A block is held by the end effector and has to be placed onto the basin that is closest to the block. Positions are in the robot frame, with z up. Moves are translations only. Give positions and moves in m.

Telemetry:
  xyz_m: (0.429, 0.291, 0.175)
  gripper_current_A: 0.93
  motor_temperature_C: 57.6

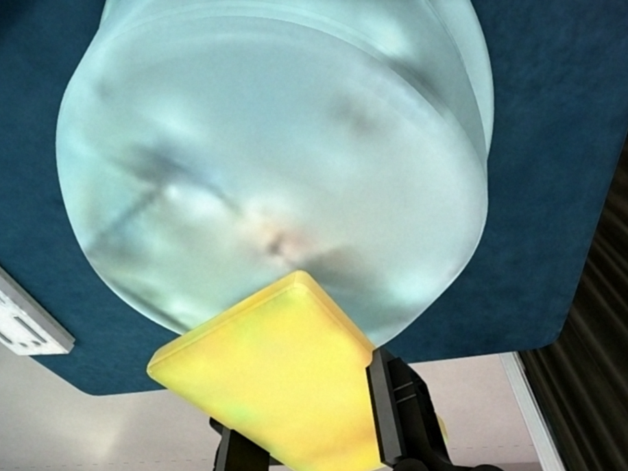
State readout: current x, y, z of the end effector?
(0.429, 0.291, 0.175)
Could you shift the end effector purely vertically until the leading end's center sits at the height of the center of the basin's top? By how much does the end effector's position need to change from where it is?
(0.000, 0.000, -0.044)
